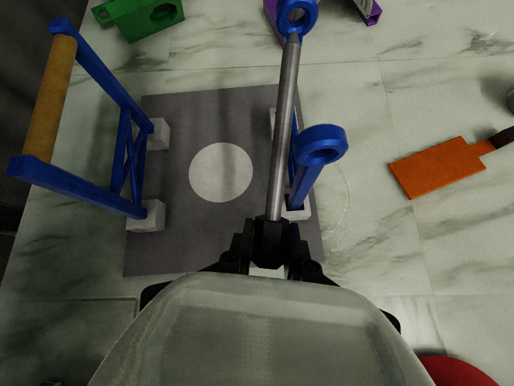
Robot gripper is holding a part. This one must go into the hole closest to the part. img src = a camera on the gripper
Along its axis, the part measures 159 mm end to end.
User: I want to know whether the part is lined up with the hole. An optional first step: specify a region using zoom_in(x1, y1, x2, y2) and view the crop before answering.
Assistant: zoom_in(250, 10, 360, 120)
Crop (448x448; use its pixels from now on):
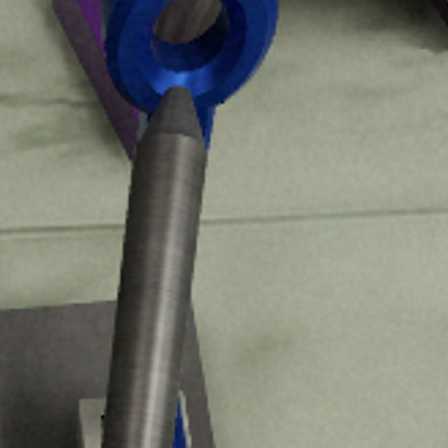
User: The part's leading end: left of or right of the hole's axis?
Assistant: Left
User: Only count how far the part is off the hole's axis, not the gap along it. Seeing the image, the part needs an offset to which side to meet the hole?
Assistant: The right
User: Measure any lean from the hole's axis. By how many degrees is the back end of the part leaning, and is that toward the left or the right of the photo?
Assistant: 17°, toward the left.
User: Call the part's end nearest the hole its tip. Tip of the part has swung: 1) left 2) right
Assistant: 2
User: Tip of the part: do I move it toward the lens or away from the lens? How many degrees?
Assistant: Away from the lens, 22°
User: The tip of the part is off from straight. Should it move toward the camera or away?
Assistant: away
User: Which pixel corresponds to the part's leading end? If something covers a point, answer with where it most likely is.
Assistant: (177, 91)
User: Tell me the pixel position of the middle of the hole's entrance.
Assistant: (191, 44)
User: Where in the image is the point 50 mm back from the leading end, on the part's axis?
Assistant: (140, 414)
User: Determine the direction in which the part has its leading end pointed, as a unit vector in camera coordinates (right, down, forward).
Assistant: [0.10, -0.99, -0.14]
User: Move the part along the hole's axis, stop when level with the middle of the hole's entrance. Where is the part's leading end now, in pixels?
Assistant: (170, 51)
